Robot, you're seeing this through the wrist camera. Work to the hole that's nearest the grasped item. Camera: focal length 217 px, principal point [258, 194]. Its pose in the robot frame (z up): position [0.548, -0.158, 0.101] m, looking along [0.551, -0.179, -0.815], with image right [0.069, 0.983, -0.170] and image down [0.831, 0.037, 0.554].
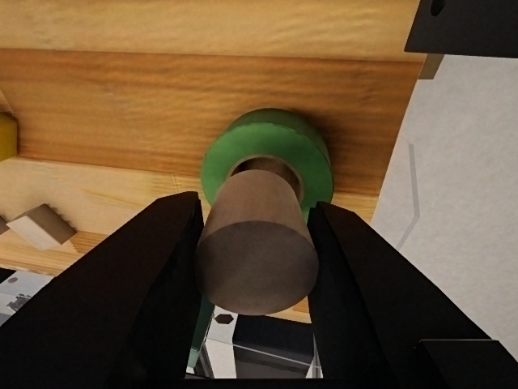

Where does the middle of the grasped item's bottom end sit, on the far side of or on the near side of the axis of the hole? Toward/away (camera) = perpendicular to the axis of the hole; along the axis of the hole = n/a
Near side
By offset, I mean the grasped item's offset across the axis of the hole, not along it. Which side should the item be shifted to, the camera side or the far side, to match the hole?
The far side, 4.0 mm.
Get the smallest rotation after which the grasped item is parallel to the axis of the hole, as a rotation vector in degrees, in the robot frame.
[11, 8, 0]
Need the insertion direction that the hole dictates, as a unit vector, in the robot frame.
[0.00, 0.00, -1.00]
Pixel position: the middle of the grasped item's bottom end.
[255, 208]
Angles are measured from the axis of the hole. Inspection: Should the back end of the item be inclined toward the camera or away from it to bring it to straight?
The back end should be inclined 10° away from the camera.
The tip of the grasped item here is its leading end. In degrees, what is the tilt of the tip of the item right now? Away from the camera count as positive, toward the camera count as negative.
+10°
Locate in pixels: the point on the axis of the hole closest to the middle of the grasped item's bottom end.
[256, 217]
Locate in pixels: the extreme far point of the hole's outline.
[256, 217]
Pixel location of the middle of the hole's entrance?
[263, 190]
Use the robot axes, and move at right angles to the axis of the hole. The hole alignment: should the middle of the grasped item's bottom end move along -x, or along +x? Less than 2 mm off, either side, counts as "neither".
+x
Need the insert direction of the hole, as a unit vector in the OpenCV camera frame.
[0.17, -0.55, 0.81]
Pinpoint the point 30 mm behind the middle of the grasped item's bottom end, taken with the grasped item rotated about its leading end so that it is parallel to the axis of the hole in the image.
[233, 284]
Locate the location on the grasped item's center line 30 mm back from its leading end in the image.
[255, 273]
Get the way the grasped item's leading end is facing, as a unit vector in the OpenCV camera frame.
[-0.01, -0.44, 0.90]
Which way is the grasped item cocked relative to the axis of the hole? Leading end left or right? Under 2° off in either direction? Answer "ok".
Left
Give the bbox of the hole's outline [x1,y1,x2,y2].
[228, 157, 300, 218]
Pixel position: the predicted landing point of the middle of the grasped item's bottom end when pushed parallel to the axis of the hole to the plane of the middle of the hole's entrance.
[263, 182]
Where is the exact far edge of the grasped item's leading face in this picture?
[247, 241]
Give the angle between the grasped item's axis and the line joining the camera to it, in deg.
30°
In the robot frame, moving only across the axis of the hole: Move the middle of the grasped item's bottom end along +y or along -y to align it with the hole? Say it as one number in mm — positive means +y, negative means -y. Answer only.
-0.1
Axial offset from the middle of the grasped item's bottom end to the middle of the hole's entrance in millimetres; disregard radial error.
18.0 mm
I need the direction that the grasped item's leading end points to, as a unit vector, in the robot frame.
[0.13, -0.19, -0.97]
